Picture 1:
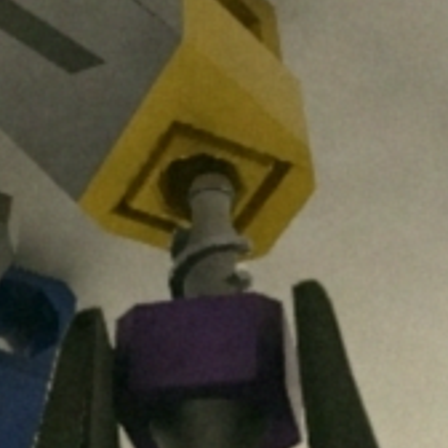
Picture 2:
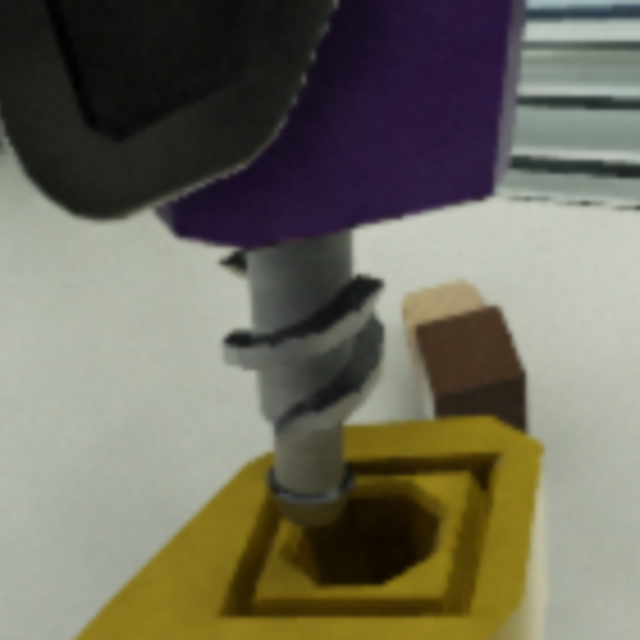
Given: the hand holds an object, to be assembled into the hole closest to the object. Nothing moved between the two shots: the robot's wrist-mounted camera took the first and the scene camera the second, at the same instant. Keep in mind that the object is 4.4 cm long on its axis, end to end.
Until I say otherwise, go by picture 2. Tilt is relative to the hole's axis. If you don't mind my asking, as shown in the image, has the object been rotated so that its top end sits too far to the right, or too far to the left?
Its top end sits 11° too far to the right.
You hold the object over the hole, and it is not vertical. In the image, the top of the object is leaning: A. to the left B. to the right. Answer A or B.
B
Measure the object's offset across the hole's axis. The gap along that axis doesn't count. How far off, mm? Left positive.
3.8 mm
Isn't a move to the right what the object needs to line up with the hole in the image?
Yes
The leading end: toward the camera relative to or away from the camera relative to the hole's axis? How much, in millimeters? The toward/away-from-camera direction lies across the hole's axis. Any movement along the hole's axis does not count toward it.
1.2 mm away
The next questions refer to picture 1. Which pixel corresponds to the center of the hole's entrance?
(199, 188)
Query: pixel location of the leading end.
(211, 182)
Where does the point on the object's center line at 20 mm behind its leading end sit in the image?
(210, 314)
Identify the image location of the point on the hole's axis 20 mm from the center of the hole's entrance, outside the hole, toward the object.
(203, 301)
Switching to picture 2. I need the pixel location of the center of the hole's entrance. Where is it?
(364, 532)
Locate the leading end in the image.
(312, 510)
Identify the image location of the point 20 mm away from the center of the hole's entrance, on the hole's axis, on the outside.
(307, 262)
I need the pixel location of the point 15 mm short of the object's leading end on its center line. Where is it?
(302, 308)
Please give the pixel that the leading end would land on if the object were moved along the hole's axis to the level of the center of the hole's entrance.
(318, 535)
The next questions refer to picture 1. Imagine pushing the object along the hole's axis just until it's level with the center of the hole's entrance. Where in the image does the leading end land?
(210, 170)
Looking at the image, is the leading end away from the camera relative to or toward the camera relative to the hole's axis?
toward
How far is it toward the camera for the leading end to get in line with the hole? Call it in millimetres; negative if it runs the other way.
-3.5
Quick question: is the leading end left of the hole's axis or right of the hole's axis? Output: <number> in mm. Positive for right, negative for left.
1.8
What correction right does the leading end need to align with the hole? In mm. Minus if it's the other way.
-1.8
